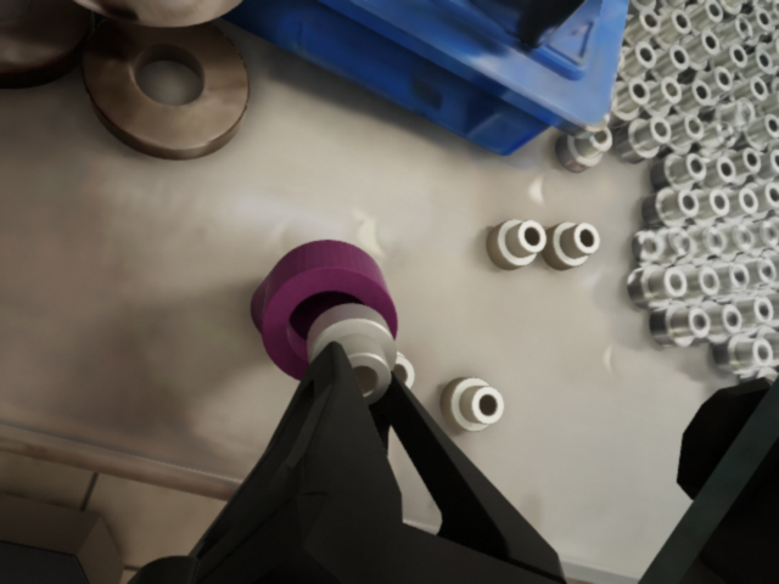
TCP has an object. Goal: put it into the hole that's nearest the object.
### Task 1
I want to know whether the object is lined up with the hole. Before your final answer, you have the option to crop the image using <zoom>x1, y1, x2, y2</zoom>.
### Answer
<zoom>240, 230, 440, 430</zoom>
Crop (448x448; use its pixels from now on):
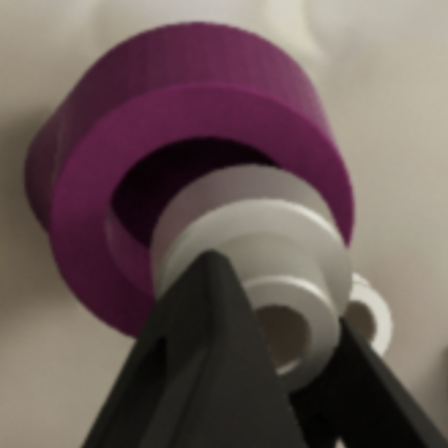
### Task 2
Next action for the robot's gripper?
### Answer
Tilt the object's rear end 3° left, pivoting on its leading end. Move the object 5.8 mm left. Then slide it straight in.
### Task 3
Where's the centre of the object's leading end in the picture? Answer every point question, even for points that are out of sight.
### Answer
(245, 250)
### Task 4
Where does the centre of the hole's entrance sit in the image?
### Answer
(204, 225)
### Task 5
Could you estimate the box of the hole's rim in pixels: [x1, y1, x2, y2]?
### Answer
[105, 136, 300, 307]
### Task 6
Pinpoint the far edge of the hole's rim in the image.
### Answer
(216, 306)
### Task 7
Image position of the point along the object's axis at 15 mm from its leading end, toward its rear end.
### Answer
(258, 299)
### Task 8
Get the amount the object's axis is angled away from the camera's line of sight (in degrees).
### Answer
30
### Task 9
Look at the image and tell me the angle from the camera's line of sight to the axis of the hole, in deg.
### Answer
29
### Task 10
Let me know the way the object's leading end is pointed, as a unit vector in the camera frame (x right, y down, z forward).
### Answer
[-0.20, -0.39, 0.90]
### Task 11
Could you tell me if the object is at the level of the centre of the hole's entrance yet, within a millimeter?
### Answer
no
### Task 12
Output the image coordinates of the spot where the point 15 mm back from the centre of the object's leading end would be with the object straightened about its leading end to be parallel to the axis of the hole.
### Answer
(253, 302)
